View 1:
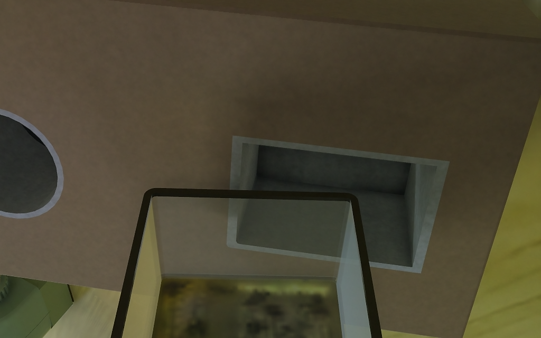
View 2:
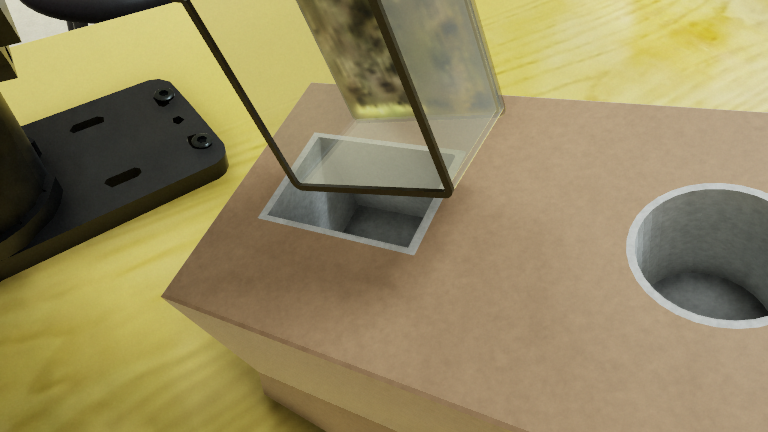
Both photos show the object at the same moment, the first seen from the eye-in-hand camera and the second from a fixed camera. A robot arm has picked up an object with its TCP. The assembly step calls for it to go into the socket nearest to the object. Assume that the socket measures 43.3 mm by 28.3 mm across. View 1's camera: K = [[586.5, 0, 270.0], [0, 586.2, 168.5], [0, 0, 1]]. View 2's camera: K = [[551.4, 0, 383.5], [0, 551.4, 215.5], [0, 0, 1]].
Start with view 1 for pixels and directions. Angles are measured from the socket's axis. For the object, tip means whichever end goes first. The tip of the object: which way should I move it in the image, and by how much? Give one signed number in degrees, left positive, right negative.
-9°
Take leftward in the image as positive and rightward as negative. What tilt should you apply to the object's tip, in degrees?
-9°
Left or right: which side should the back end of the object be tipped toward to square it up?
Left
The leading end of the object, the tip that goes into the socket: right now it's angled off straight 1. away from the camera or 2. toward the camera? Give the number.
2
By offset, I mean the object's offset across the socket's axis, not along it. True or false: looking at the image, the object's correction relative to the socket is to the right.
True
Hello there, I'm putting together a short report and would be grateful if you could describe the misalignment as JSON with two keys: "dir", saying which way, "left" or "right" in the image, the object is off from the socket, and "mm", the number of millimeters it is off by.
{"dir": "left", "mm": 16.5}
